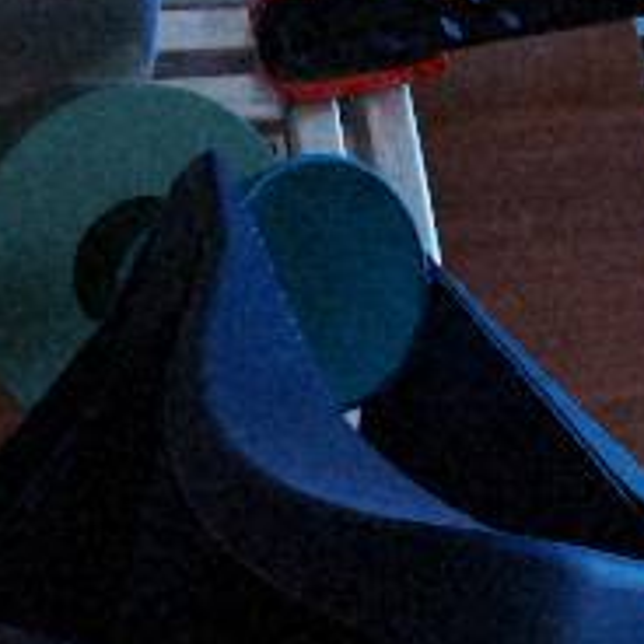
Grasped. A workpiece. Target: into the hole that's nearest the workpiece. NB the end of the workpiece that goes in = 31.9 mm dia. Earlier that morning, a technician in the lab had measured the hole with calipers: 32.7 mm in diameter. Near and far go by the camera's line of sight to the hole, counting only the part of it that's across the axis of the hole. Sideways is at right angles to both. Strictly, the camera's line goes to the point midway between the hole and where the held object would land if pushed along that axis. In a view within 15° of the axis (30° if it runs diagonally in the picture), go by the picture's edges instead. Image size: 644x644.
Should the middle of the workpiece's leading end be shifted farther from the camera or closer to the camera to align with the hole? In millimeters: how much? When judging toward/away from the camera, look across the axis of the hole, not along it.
Closer, 1 mm
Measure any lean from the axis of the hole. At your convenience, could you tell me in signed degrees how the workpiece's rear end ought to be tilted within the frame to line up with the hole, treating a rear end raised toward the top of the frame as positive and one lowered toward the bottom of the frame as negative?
-12°
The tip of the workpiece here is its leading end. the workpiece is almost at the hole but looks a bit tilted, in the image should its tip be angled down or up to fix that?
its tip should be angled up.
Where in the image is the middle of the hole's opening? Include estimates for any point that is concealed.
(145, 270)
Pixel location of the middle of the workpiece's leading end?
(172, 285)
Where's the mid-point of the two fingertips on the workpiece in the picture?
(302, 213)
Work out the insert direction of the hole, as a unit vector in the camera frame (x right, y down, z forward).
[-0.42, -0.10, 0.90]
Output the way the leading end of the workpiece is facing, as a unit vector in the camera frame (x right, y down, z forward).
[-0.45, 0.11, 0.88]
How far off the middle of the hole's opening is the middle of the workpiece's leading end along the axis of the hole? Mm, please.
14 mm
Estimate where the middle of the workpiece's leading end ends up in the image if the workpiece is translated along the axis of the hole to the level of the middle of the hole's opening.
(147, 271)
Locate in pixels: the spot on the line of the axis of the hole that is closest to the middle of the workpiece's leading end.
(170, 284)
